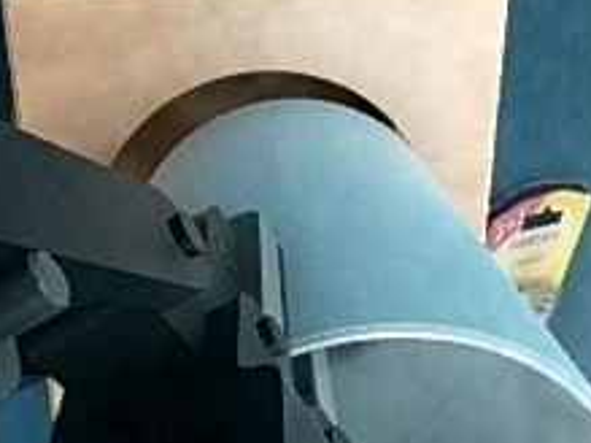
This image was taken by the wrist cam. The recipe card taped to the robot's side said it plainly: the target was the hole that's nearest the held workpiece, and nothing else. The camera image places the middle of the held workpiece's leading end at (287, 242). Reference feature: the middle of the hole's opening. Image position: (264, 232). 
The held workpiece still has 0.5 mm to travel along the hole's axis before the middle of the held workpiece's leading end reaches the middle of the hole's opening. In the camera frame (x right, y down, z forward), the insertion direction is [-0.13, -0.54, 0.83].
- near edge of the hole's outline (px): (222, 77)
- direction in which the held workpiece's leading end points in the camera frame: [-0.12, -0.53, 0.84]
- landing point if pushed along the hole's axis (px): (286, 241)
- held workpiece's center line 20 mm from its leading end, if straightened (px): (300, 288)
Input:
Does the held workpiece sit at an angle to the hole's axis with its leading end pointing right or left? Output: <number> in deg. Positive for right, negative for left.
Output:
0
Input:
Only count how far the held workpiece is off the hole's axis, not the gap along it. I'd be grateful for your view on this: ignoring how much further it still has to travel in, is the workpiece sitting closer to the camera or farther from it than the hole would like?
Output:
farther
